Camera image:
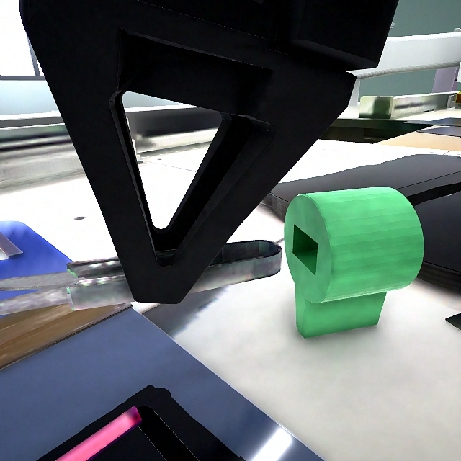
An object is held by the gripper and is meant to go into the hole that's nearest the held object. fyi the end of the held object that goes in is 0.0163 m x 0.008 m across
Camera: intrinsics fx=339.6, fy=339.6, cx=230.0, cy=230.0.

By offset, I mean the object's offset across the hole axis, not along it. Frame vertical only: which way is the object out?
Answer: Toward the bottom
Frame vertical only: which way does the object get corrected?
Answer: Toward the top
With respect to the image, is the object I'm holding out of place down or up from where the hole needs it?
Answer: down
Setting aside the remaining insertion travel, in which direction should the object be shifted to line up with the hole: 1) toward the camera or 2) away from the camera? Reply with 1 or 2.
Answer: 2
